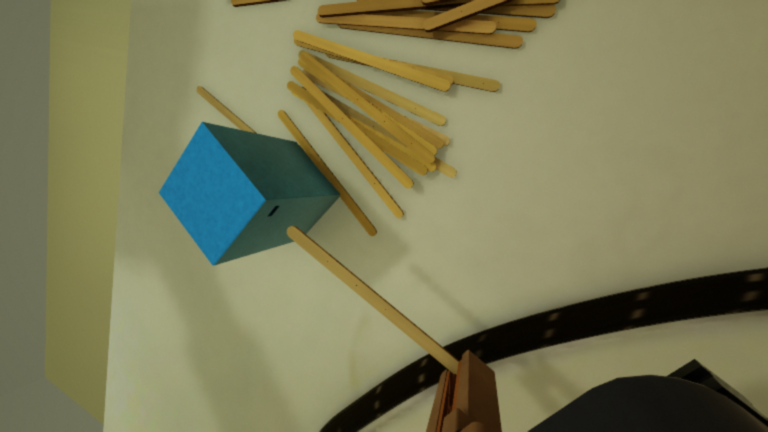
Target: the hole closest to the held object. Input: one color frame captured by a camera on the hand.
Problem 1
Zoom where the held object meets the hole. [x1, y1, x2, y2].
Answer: [240, 200, 360, 320]
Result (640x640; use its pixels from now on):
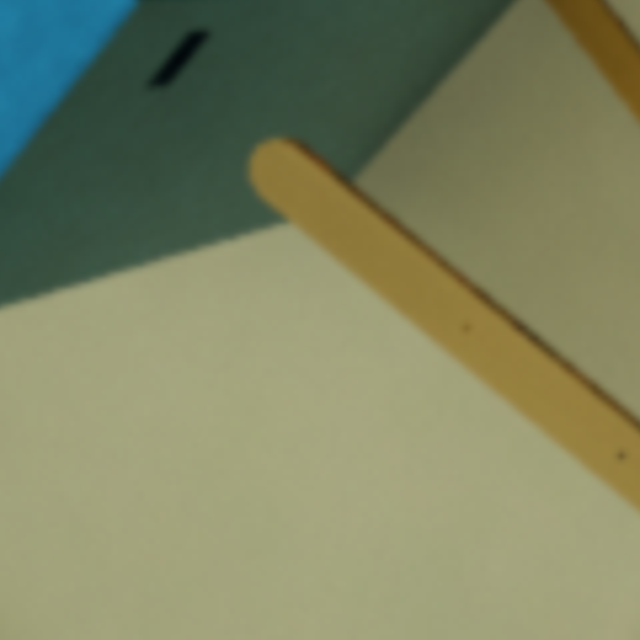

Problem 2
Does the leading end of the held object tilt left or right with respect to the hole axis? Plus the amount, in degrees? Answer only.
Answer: 10° left

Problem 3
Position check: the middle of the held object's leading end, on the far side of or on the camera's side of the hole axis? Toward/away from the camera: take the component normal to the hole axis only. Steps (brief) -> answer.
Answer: Leading end at (258, 150), hole at (178, 59)
Gap along the axis ≈ 12.7 mm
Pushed straight in, it lands at (169, 42)
Its miss has a component of 19.4 px towards the camera
Scale that way ≈ 4.63 px/mm
Offset = 19.4 / 4.63 = 4.2 mm
Answer: camera's side

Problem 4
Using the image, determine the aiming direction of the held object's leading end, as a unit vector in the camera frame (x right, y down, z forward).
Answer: [-0.78, -0.62, 0.10]

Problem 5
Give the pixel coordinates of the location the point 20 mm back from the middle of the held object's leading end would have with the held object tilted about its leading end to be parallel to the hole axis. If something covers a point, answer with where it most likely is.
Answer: (403, 328)

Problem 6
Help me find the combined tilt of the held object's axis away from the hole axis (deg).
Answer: 10
